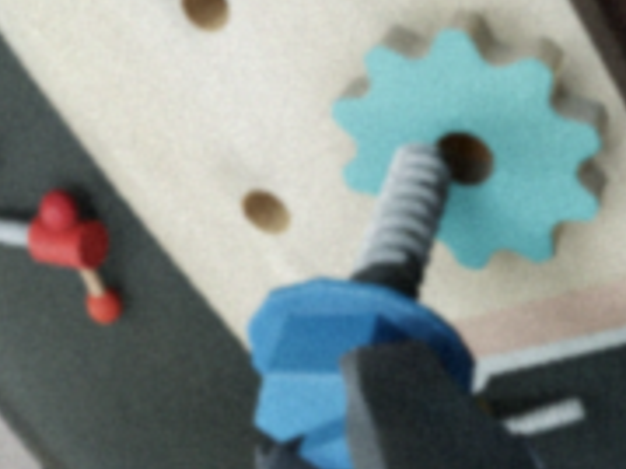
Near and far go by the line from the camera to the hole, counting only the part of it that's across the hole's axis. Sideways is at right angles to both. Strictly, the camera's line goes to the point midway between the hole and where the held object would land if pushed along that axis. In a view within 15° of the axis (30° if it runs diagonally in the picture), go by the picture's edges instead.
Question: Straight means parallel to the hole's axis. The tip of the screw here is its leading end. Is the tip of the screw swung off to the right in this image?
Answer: No.

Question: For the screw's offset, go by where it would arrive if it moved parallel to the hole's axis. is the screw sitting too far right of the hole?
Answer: no
